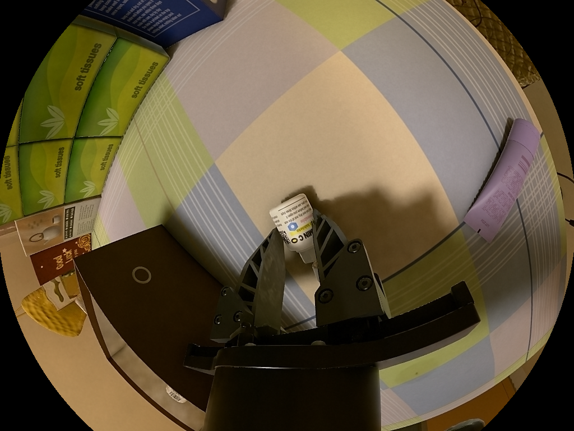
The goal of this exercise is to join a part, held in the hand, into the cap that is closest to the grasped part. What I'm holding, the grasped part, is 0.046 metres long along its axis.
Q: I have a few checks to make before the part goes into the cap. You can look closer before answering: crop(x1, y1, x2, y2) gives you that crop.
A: crop(260, 180, 370, 290)
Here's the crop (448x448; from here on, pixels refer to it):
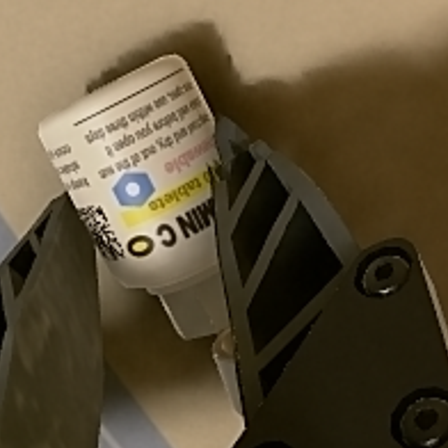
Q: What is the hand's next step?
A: Swing the part's back end 8 degrees to the right, pivoting on its leading end. Shift the part 0.008 m to the right and 0.001 m toward the viewer. Then push it straight in.
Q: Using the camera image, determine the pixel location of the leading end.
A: (221, 313)
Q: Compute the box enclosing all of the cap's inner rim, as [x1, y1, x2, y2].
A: [221, 305, 323, 355]
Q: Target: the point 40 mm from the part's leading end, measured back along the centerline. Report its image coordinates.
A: (120, 115)
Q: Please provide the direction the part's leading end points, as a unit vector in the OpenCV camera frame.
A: [0.46, 0.89, 0.07]
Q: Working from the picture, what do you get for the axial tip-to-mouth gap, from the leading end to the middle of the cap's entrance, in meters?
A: 0.006 m
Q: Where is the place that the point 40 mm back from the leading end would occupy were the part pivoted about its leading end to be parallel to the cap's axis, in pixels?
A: (149, 103)
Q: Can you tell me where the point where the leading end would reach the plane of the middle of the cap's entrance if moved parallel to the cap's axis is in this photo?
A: (230, 341)
